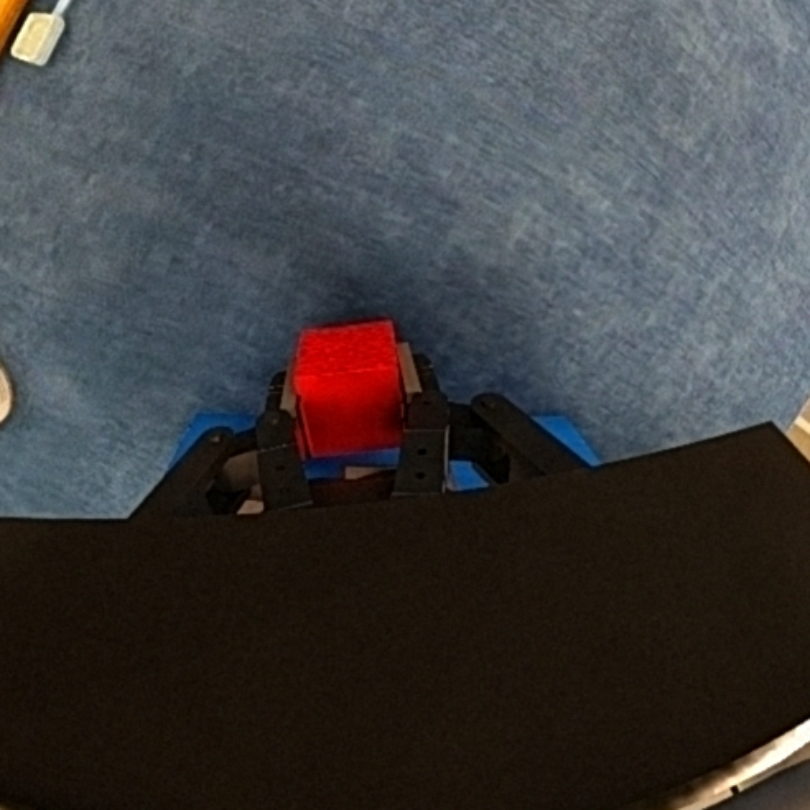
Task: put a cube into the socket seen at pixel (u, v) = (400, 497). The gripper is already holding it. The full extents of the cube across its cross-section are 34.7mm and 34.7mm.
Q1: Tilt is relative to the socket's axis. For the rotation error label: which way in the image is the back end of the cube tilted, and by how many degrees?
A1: Left, 8°

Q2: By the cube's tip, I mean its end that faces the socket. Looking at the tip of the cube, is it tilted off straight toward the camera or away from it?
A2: Away

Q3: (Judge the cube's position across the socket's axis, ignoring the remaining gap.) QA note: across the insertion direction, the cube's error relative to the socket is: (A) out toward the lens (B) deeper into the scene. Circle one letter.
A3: B

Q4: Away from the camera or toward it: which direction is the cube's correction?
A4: Toward the camera.

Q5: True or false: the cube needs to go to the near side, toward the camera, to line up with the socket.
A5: True

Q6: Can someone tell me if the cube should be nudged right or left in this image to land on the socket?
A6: It should be nudged right.

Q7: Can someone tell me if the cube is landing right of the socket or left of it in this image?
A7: It's landing left of it.
